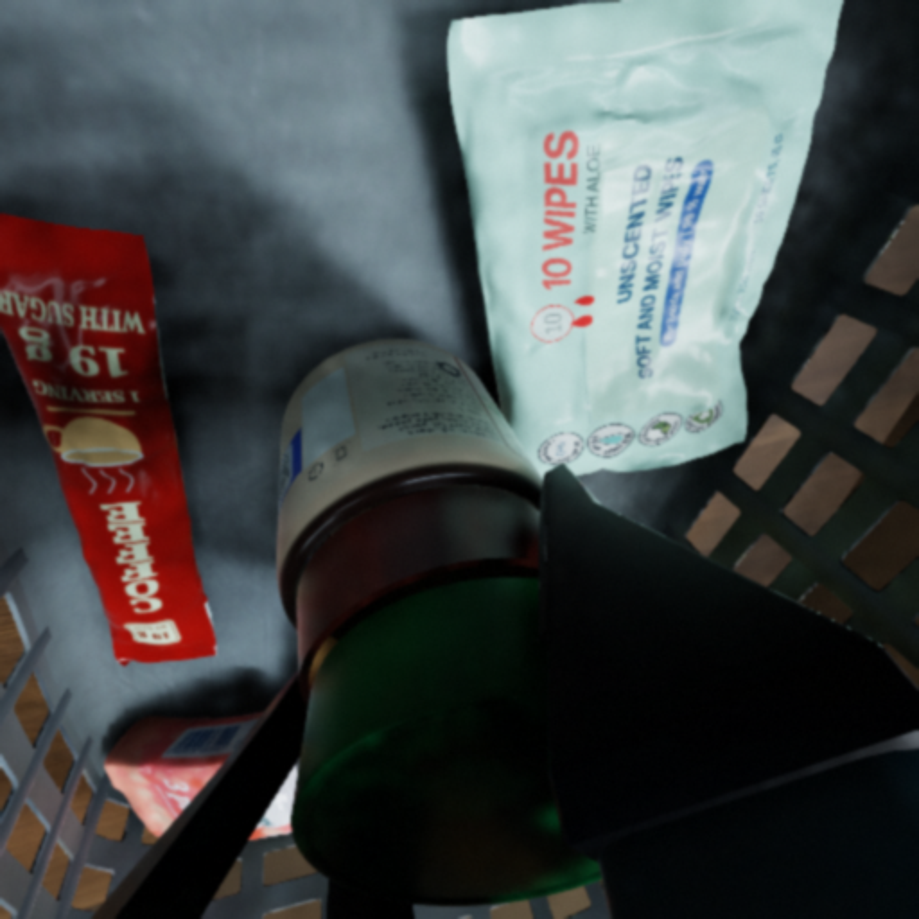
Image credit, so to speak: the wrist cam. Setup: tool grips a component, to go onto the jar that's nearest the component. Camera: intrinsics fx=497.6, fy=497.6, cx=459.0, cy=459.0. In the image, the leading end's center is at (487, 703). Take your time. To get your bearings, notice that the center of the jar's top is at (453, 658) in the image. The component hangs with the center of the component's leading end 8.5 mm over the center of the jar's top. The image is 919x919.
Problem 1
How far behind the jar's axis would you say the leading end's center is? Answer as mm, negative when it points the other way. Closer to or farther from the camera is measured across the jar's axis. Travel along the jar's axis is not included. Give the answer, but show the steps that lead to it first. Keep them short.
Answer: Leading end at (487, 703), jar at (453, 658)
Gap along the axis ≈ 8.5 mm
Pushed straight on, it lands at (475, 663)
Its miss has a component of 12.3 px away from the viewer
Scale that way ≈ 2.43 px/mm
Offset = 12.3 / 2.43 = 5.1 mm
Final answer: 5.1

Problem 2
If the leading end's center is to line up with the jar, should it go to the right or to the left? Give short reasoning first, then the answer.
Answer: Leading end at (487, 703), jar at (453, 658)
Gap along the axis ≈ 8.5 mm
Pushed straight on, it lands at (475, 663)
Its miss has a component of 19.0 px to the right
Scale that way ≈ 4.94 px/mm
Offset = 19.0 / 4.94 = 3.8 mm
Final answer: Left

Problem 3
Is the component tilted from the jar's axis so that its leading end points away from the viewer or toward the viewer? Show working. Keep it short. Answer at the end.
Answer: If it were straight, the component would be seen about 67° from end-on
It's seen about 58° from end-on
Its tail end leans 67 - 58 = 9° toward the viewer, so its leading end points away from the viewer
Final answer: Away

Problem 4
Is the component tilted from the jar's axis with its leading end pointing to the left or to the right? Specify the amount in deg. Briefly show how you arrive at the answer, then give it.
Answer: Leading end at (487, 703)
20 mm back along its center line: (504, 820)
If it were straight, that would be at (524, 822)
The difference has a component of 19.5 px to the left
At about 6.2 px/mm, that's 19.5 / 6.2 = 3.1 mm
Its tail end leans asin(3.1 / 20) = 9° that way, so its leading end points to the right
Final answer: Right, 9°
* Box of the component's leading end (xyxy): [311, 576, 658, 792]
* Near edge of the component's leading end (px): (459, 581)
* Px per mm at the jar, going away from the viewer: 2.5
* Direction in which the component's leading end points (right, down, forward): [-0.08, -0.51, 0.85]
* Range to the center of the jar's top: 10.7 cm
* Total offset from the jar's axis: 6.4 mm
